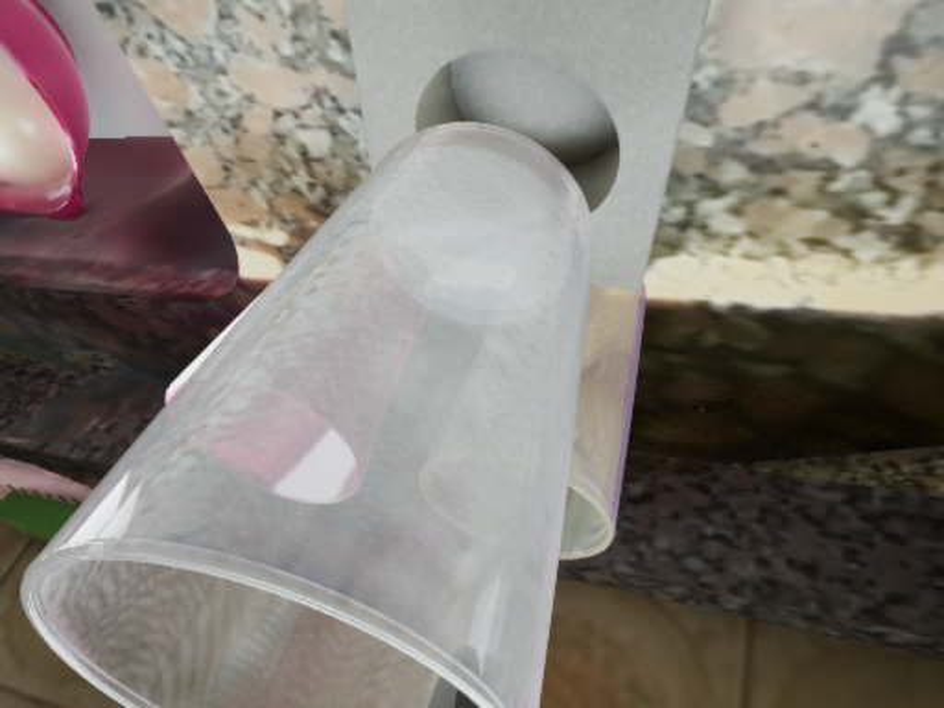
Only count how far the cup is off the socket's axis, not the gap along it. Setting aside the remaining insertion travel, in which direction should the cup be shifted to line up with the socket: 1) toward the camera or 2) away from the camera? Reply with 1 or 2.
2
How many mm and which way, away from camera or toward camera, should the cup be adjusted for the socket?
11.3 mm away from the camera.
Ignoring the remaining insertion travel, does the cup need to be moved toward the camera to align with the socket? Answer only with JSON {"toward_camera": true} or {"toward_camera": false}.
{"toward_camera": false}
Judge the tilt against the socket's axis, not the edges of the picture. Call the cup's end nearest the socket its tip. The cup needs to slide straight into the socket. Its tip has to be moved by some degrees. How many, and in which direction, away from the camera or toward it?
10 degrees, toward the camera.
